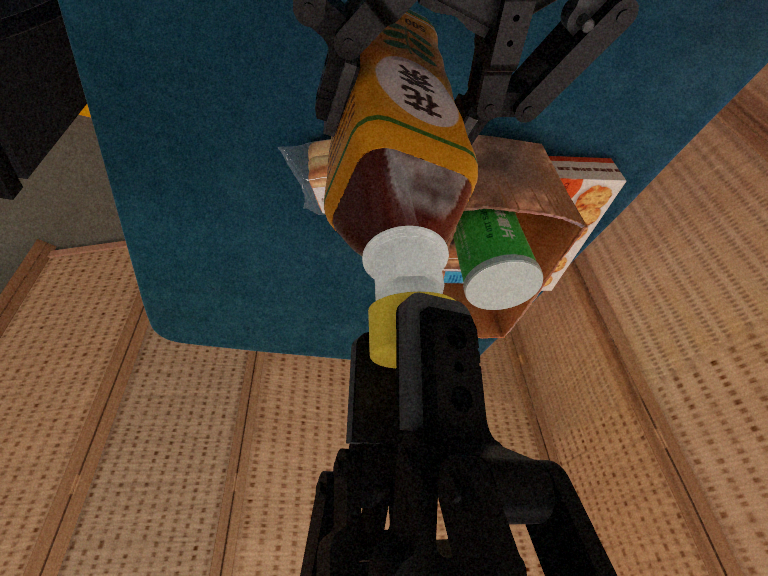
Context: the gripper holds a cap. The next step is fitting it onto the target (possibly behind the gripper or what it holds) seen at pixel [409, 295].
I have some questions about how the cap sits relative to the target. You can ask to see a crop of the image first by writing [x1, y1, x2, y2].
[360, 250, 510, 400]
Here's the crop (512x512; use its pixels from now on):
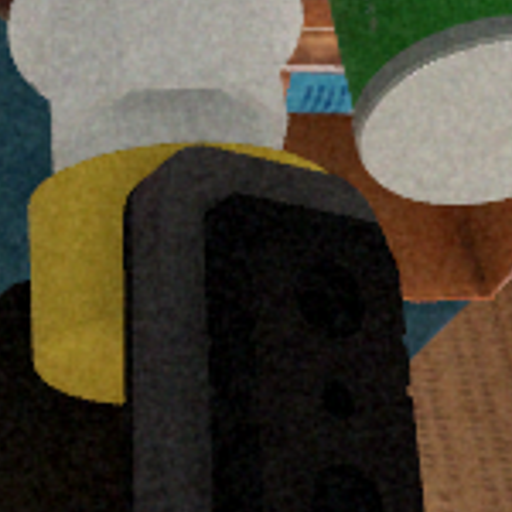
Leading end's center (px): x=181, y=203
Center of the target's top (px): x=168, y=153
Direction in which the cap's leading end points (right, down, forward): [-0.03, -0.91, 0.42]
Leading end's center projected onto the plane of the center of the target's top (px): x=175, y=153

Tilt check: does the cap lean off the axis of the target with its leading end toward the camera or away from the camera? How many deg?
Toward, 13°

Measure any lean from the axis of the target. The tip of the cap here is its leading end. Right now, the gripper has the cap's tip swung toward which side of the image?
Right

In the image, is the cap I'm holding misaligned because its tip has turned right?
Yes
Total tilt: 13°
